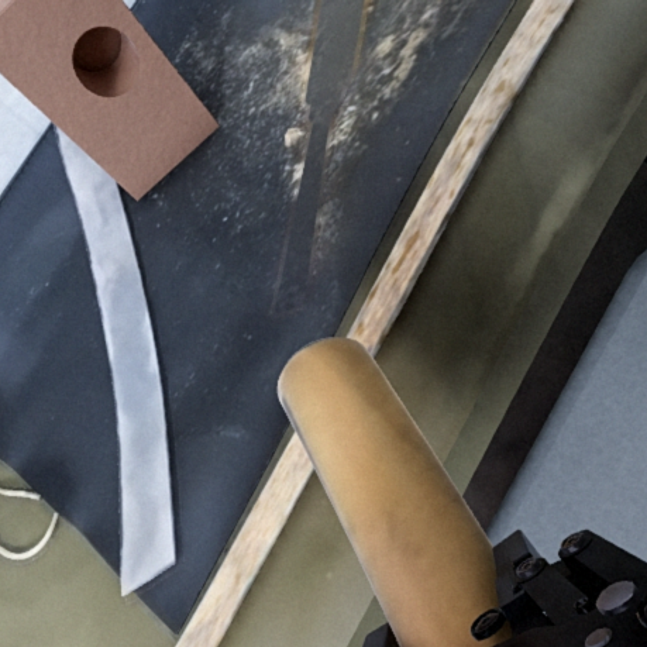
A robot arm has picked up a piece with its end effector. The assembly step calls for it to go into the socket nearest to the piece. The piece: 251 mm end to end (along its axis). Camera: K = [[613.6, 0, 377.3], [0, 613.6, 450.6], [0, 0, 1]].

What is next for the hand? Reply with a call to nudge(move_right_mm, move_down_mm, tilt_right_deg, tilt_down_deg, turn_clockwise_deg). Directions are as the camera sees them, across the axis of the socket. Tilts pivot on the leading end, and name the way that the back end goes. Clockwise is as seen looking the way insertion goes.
nudge(0.4, -0.2, 6, 3, 0)
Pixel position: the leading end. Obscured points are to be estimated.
(321, 369)
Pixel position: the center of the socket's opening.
(107, 63)
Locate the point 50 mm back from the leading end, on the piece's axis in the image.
(386, 488)
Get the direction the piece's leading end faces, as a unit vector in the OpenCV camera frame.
[-0.41, -0.72, 0.55]
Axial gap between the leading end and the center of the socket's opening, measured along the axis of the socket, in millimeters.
236 mm
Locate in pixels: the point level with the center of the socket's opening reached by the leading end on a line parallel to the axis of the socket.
(106, 63)
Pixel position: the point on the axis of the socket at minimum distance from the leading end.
(322, 368)
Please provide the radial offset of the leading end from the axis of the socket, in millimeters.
0 mm
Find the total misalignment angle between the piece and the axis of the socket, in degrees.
7°
